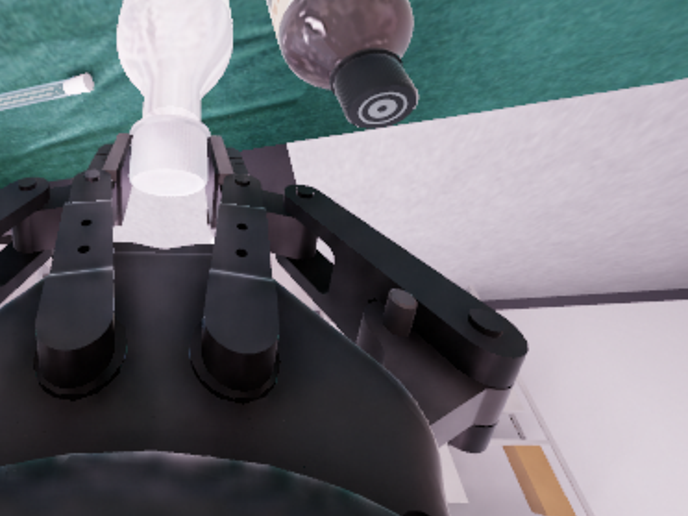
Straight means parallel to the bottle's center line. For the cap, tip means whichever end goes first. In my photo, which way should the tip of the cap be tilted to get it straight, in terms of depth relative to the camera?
Away from the camera

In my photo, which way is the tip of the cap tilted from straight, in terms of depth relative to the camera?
Toward the camera

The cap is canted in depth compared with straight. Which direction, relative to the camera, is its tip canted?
Toward the camera
